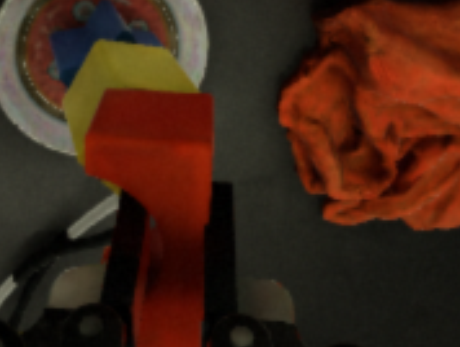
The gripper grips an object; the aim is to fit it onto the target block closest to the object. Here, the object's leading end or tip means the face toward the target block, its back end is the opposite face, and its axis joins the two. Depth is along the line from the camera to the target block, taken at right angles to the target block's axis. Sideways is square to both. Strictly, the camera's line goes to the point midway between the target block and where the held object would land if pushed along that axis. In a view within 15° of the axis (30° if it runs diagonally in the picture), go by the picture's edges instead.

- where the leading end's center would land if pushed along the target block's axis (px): (148, 172)
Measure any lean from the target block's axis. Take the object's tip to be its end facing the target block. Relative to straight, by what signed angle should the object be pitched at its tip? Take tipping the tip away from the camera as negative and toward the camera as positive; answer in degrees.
+10°
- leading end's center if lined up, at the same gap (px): (157, 161)
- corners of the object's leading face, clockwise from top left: (103, 86), (213, 92), (203, 281), (104, 273)
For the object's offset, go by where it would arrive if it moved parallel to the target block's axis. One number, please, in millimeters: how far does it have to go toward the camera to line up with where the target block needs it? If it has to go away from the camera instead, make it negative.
+7.9 mm
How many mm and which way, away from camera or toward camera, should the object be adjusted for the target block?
7.9 mm toward the camera.
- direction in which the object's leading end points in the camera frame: [0.10, -0.34, 0.94]
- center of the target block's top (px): (149, 146)
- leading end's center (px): (155, 188)
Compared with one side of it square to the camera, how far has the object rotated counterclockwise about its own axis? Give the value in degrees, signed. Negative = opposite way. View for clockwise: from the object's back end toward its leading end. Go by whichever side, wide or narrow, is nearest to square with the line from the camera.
7
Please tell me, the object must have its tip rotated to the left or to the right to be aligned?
To the left.
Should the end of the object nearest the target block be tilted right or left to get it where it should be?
left
